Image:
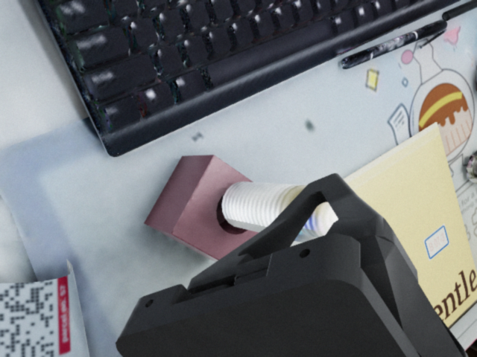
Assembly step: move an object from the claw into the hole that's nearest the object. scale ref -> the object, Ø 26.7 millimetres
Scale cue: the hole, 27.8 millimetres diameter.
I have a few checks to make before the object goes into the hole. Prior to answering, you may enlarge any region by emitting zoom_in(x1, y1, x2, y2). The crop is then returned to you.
zoom_in(170, 90, 390, 310)
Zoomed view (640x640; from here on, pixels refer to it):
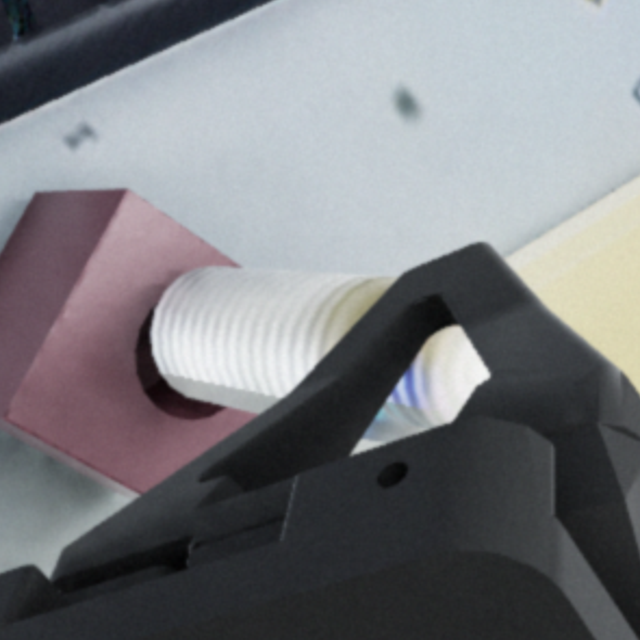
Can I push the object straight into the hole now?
Not yet. Move the object 4.4 mm down in the image and 2.2 mm farther from the camera. Then guide it straight in.
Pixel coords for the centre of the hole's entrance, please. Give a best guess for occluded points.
(196, 352)
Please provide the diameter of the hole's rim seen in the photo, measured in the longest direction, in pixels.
135 px
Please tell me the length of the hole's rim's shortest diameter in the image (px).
116 px
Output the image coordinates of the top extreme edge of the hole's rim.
(208, 285)
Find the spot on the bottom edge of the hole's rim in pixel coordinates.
(183, 420)
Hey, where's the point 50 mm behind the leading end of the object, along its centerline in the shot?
(358, 355)
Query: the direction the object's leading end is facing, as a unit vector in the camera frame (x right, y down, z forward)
[-0.51, -0.02, 0.86]
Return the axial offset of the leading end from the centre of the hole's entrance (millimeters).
5.7 mm
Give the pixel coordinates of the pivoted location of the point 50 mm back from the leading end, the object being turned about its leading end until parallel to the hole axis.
(354, 357)
